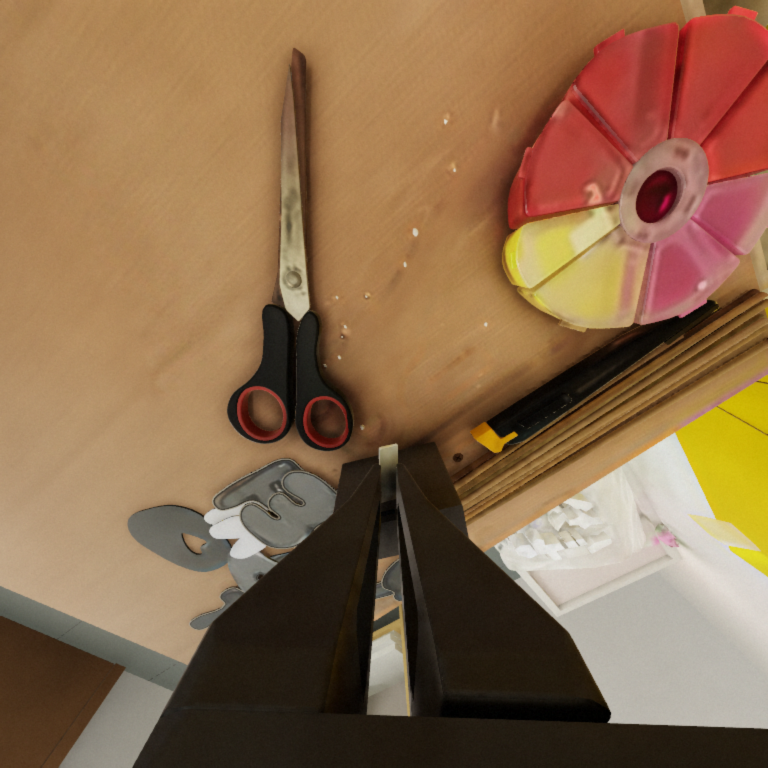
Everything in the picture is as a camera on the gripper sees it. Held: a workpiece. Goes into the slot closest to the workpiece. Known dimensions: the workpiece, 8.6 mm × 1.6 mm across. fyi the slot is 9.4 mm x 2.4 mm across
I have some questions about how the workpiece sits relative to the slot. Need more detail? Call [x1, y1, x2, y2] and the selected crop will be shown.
[340, 430, 440, 530]
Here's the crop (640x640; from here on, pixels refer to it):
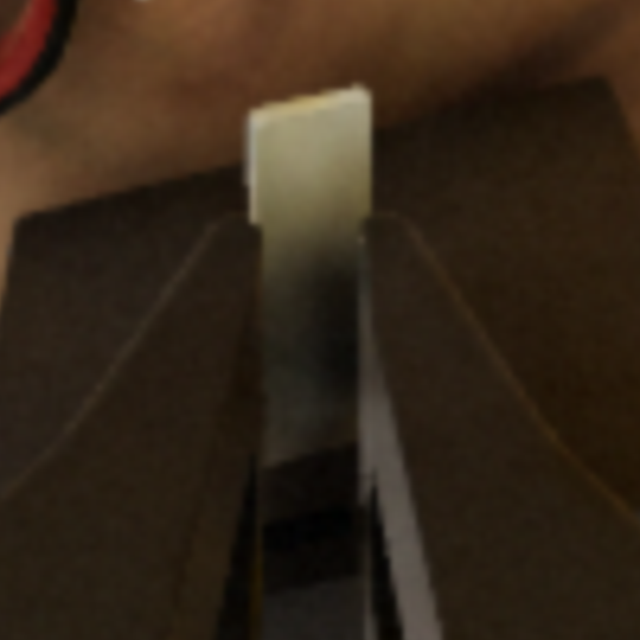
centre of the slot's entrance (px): (287, 533)
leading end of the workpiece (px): (312, 447)
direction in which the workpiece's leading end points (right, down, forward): [0.02, 0.93, 0.35]
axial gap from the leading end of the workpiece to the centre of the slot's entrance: 2.6 mm
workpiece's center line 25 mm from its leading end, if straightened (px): (222, 169)
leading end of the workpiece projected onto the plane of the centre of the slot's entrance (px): (321, 473)
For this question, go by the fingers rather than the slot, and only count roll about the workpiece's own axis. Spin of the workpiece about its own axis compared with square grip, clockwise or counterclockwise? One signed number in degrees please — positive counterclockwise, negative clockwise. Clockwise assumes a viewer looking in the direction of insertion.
+17
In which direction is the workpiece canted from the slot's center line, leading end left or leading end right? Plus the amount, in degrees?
left, 13°
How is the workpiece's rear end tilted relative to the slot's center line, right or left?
right
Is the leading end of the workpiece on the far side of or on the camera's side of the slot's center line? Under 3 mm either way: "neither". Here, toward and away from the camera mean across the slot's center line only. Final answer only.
far side
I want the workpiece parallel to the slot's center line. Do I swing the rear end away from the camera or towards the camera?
away
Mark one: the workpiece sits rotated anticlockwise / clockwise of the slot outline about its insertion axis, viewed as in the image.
anticlockwise
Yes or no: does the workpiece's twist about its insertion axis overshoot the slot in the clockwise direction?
No
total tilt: 13°
